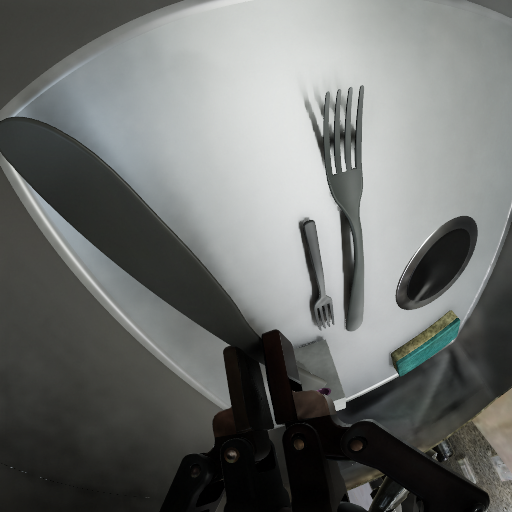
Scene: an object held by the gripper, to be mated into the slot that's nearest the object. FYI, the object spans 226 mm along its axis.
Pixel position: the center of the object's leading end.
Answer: (317, 388)
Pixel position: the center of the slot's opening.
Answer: (315, 394)
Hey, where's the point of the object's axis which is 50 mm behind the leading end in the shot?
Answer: (299, 375)
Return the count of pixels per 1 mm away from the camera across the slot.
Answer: 1.2
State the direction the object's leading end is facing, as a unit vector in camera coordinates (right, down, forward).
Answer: [0.43, 0.59, 0.69]
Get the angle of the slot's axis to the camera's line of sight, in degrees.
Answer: 18°
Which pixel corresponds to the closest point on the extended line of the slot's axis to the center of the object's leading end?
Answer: (315, 394)
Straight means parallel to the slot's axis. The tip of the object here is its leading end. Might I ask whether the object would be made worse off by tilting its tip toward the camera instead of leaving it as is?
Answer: No
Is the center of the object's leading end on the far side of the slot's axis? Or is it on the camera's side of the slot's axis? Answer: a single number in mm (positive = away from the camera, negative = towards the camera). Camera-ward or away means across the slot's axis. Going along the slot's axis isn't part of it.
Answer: 5
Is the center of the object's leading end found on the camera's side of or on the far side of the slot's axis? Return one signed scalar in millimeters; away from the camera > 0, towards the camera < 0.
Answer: 5
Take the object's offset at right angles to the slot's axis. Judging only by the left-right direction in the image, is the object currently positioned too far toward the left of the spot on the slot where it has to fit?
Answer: No
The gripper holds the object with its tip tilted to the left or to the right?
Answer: The tip is tilted to the right.
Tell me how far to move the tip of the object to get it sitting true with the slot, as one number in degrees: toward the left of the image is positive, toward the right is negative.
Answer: 10°
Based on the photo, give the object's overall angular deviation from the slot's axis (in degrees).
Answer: 12°
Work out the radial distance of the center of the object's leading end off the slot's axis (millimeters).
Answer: 6 mm
